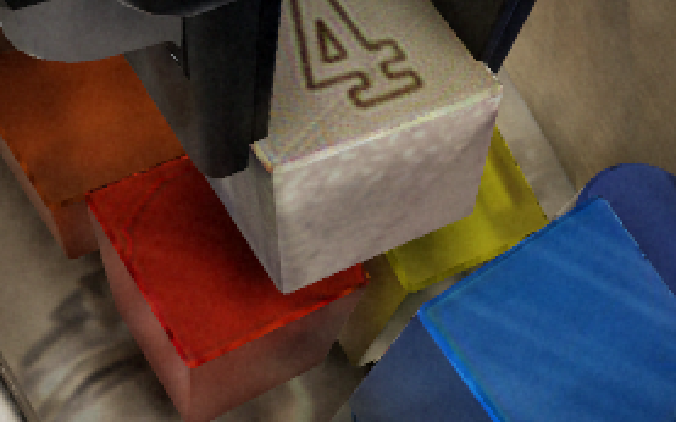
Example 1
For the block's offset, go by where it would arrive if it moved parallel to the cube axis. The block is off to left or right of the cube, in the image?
Right
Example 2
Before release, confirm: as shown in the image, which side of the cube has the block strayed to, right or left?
Right
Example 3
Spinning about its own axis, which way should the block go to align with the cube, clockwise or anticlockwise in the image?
It should go anticlockwise.
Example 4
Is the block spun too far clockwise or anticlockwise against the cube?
clockwise
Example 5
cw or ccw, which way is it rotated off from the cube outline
cw
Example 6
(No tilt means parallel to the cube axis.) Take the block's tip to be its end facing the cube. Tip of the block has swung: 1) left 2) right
2
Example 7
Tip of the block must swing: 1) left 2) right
1
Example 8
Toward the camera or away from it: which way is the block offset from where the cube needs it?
Away
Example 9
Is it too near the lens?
No
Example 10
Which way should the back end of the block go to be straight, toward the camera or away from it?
Toward the camera, by 11°.
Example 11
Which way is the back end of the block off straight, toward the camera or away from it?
Away from the camera, by 11°.
